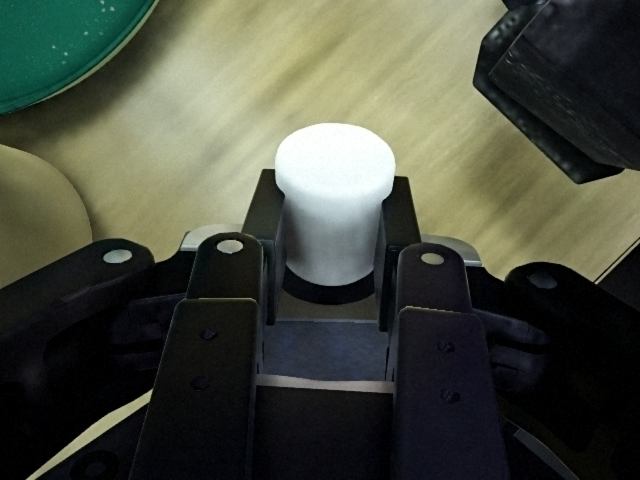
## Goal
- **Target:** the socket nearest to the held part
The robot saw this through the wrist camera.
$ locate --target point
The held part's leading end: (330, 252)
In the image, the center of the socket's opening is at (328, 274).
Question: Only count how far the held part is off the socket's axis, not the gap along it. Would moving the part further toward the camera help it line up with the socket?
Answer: No

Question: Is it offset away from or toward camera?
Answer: Toward

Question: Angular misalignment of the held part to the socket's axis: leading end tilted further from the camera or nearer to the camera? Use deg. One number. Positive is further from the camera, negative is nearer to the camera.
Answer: 16

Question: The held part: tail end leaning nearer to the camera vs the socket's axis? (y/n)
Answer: yes

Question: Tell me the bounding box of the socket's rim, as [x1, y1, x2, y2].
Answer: [275, 248, 381, 305]

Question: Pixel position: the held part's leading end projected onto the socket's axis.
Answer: (329, 243)

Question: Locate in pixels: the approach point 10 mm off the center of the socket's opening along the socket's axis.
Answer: (329, 243)

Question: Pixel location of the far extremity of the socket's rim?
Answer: (329, 248)

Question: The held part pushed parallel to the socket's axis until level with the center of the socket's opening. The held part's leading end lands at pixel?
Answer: (328, 283)
